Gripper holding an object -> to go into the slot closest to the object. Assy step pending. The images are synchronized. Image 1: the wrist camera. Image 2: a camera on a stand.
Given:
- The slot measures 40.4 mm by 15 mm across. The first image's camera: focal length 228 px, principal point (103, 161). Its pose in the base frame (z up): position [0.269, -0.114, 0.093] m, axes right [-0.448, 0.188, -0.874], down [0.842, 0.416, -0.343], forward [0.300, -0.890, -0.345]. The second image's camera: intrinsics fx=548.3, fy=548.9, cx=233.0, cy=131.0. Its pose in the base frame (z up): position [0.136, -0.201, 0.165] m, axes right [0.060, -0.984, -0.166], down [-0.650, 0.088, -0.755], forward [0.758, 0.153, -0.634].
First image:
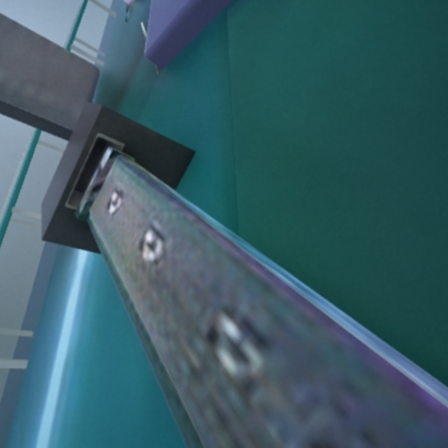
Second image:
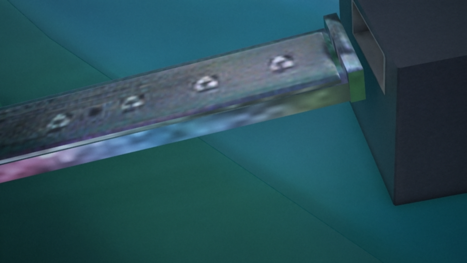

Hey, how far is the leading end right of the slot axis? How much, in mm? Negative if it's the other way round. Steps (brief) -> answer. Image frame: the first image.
Leading end at (102, 184), slot at (94, 175)
Gap along the axis ≈ 5.9 mm
Pushed straight in, it lands at (99, 180)
Its miss has a component of 5.2 px right
Scale that way ≈ 1.8 px/mm
Offset = 5.2 / 1.8 = 2.9 mm
So: 2.9
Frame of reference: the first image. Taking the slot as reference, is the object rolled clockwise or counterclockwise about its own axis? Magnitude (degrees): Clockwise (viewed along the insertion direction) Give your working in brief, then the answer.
Across its leading end, its midline runs from (85, 217) to (119, 151)
Matched to the slot, that would run from (86, 217) to (118, 150)
So it's rolled about 2° clockwise
So: clockwise, 2°
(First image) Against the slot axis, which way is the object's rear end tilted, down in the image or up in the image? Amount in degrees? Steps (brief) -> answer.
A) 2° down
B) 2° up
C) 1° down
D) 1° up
Leading end at (102, 184)
50 mm back along its center line: (148, 246)
If it were straight, that would be at (141, 244)
The difference has a component of 3.6 px down in the image
At about 2.64 px/mm, that's 3.6 / 2.64 = 1.4 mm
Its rear end leans asin(1.4 / 50) = 2° that way, so its leading end points up in the image
So: A
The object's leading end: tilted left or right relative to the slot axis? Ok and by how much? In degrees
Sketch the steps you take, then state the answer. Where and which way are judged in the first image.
Leading end at (102, 184)
50 mm back along its center line: (148, 246)
If it were straight, that would be at (141, 244)
The difference has a component of 7.5 px right
At about 2.91 px/mm, that's 7.5 / 2.91 = 2.6 mm
Its rear end leans asin(2.6 / 50) = 3° that way, so its leading end points left
So: left, 3°
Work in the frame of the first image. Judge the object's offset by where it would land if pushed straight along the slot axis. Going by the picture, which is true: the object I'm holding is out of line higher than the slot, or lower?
lower
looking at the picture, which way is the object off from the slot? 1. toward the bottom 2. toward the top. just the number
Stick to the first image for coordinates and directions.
1
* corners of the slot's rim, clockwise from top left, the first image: (97, 135), (122, 146), (91, 211), (66, 203)
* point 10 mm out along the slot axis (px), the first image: (98, 182)
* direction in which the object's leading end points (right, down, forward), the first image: [-0.30, -0.31, 0.90]
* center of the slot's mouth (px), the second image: (367, 43)
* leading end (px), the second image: (350, 53)
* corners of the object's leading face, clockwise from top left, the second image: (336, 11), (363, 67), (365, 99), (339, 40)
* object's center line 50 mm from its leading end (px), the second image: (222, 83)
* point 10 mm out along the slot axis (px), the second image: (340, 48)
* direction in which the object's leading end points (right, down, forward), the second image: [0.97, -0.23, -0.08]
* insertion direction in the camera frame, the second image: [0.98, -0.18, -0.04]
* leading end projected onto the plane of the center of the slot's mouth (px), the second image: (365, 50)
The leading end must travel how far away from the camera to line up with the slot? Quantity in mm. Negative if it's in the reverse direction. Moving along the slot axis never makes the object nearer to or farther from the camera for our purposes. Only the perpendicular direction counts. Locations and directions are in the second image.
-3.7
